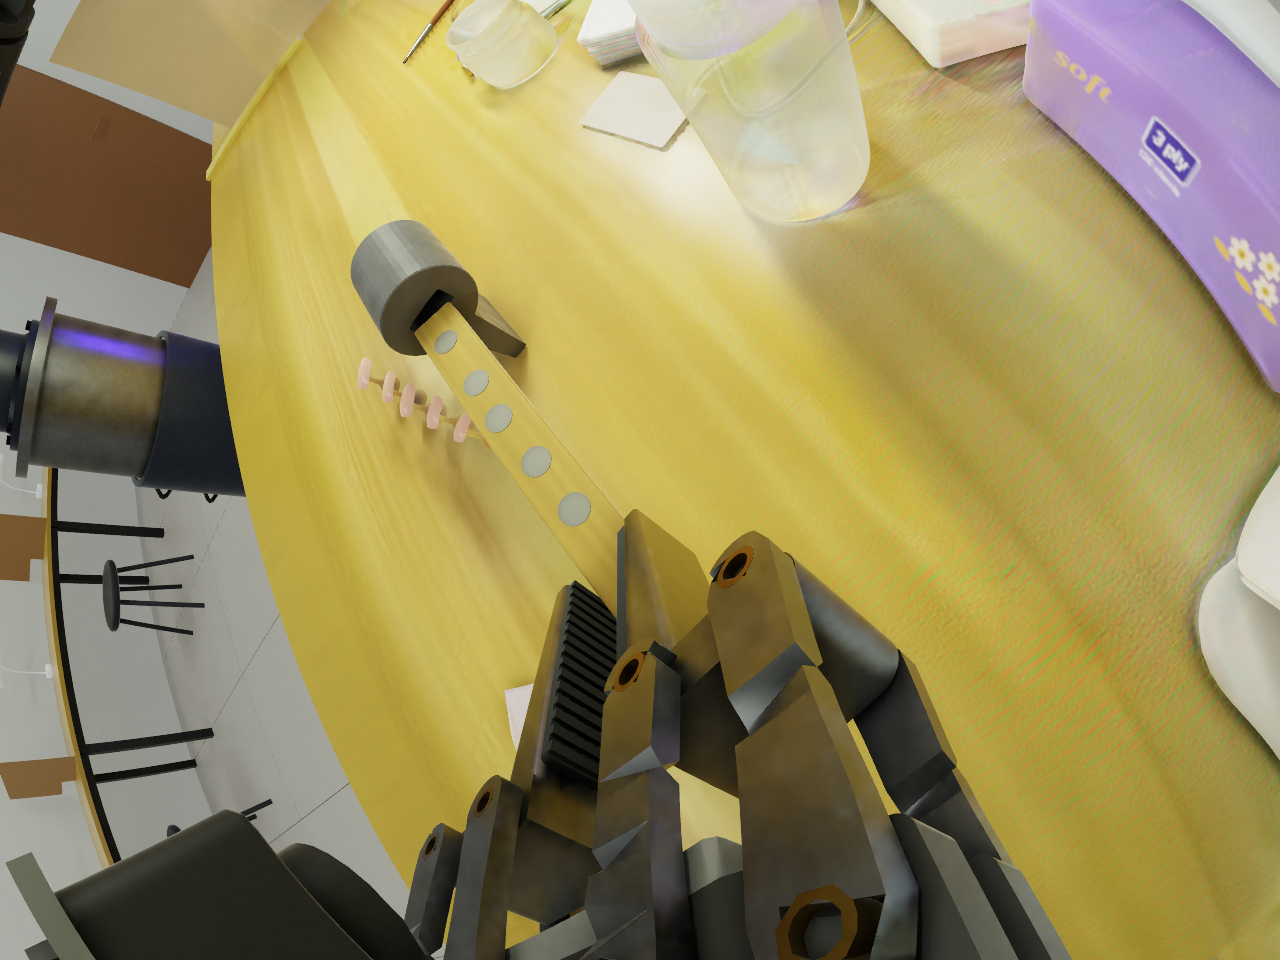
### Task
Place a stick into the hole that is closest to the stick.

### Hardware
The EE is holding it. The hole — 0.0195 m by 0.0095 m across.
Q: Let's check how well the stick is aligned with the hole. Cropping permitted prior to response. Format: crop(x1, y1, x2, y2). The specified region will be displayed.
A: crop(350, 230, 540, 420)
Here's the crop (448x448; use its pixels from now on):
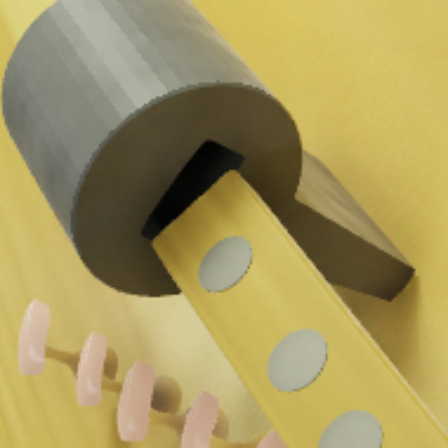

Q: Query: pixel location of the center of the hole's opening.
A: (191, 195)

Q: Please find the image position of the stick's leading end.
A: (202, 216)

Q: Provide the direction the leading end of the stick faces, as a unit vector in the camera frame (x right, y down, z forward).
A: [-0.60, -0.69, 0.41]

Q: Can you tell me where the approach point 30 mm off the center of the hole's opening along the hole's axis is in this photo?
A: (269, 302)

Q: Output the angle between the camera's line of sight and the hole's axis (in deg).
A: 41°

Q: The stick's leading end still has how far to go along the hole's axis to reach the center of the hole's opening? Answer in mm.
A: 2 mm

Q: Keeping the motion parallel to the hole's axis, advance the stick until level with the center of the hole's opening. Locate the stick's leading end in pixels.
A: (197, 208)

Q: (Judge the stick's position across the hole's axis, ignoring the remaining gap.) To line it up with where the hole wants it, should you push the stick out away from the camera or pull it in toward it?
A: Pull in

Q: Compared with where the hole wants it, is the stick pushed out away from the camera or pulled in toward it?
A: Pushed out

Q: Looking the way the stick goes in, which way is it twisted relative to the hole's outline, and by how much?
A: Clockwise, 16°

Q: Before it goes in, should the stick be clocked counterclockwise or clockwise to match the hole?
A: counterclockwise

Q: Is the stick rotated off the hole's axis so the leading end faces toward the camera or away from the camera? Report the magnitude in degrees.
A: away, 2°

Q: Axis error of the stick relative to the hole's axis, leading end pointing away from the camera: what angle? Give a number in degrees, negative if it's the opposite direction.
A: 2
